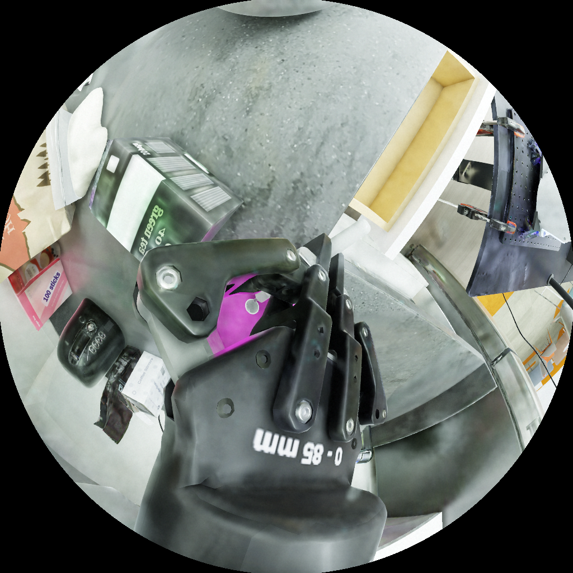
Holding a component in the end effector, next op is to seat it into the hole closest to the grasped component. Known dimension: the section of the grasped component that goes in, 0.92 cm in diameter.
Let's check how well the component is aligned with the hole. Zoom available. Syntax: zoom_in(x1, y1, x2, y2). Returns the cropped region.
zoom_in(220, 250, 320, 350)
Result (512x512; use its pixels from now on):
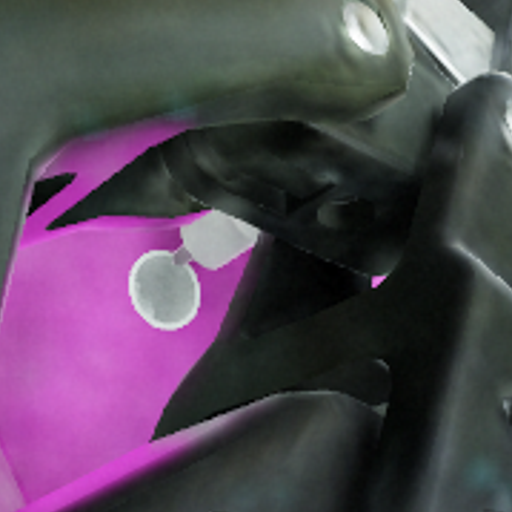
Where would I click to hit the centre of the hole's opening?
(165, 289)
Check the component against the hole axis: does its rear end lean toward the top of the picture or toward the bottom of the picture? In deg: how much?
up, 6 degrees
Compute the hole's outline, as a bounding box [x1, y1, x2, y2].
[134, 255, 195, 323]
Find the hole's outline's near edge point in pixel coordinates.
(138, 303)
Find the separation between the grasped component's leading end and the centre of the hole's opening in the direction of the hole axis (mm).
2.2 mm
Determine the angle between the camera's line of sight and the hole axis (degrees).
32 degrees
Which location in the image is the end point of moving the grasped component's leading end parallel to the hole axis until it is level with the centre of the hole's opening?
(168, 265)
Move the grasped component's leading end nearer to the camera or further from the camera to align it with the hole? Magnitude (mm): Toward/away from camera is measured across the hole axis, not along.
nearer, 2.5 mm
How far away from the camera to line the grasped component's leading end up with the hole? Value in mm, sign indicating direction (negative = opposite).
-2.5
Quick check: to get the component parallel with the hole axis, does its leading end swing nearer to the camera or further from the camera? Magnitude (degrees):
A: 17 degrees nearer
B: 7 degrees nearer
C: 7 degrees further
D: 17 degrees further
D
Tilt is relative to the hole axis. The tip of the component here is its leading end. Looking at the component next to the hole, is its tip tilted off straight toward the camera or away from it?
Its tip is tilted off toward the camera.
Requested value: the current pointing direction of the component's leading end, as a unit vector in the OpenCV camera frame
[-0.73, 0.48, 0.48]
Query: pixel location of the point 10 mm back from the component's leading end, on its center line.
(216, 232)
